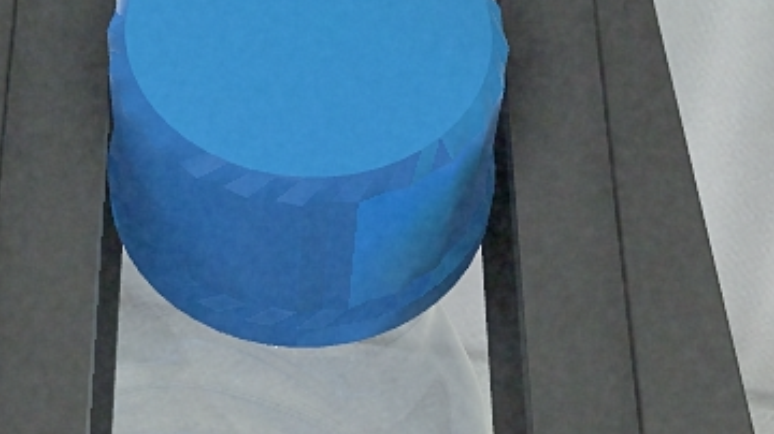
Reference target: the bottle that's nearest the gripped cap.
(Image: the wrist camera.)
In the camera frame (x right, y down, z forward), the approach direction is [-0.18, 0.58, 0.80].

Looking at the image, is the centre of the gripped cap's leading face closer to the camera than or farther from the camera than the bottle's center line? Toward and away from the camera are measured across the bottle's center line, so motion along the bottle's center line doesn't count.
closer
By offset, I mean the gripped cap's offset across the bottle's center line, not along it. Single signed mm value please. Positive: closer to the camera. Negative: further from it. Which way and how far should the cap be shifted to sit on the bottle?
-2.0
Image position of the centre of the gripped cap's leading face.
(301, 181)
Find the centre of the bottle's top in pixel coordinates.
(312, 225)
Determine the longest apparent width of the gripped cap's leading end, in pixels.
381 px
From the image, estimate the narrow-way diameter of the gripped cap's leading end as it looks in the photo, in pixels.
313 px
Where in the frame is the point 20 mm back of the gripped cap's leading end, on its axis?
(309, 34)
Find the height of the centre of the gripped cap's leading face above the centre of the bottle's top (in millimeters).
9.1 mm
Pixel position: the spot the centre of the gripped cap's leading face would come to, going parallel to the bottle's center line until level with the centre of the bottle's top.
(286, 236)
